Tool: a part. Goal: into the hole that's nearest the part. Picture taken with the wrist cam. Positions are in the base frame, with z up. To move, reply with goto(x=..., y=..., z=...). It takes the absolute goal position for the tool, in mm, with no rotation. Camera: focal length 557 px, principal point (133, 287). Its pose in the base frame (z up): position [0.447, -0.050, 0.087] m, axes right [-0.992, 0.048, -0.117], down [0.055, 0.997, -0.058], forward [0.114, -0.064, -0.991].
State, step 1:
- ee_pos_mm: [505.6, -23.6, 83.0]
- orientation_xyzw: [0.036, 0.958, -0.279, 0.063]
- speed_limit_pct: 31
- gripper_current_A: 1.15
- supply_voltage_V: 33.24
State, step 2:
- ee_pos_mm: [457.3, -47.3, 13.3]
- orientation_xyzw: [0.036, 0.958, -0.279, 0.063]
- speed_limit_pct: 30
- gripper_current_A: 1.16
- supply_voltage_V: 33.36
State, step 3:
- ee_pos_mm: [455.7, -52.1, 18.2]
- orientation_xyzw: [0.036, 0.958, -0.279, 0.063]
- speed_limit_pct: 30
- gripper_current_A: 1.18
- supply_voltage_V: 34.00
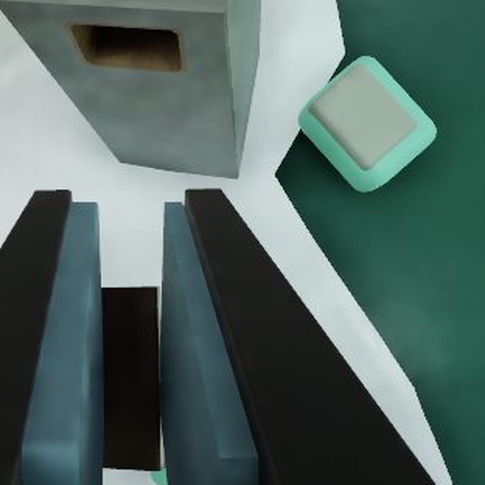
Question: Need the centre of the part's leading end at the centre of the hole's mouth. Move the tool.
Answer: goto(x=453.8, y=-83.2, z=19.7)

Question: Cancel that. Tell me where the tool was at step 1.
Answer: [505.6, -23.6, 83.0]

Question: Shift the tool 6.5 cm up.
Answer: goto(x=455.7, y=-52.1, z=83.2)
